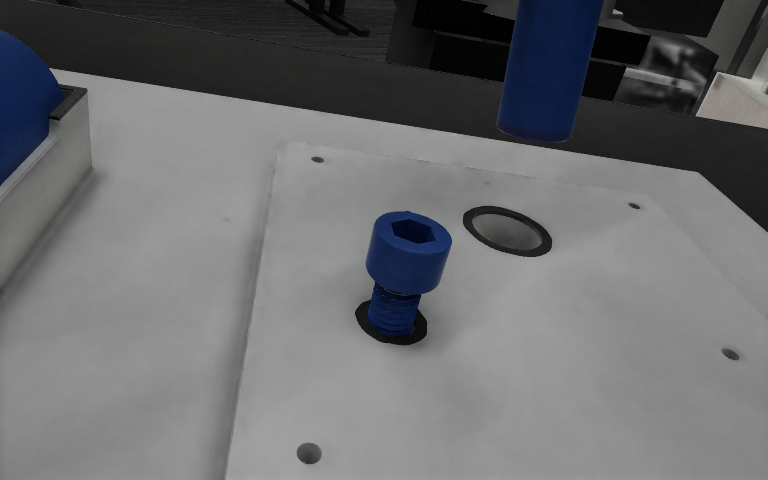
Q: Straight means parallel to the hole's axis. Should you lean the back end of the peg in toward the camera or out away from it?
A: toward
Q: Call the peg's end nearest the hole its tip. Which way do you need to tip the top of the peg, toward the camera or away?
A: toward
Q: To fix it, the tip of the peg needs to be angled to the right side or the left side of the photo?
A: It needs to be angled to the left side.
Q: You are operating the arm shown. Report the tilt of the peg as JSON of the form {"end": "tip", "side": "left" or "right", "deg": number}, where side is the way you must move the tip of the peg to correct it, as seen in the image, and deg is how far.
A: {"end": "tip", "side": "left", "deg": 7}
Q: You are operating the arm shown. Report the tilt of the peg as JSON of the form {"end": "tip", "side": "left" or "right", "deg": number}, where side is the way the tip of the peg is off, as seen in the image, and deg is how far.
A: {"end": "tip", "side": "right", "deg": 7}
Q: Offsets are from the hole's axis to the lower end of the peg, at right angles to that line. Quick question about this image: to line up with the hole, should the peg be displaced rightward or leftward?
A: It should be displaced rightward.
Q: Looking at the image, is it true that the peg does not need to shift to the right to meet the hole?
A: No
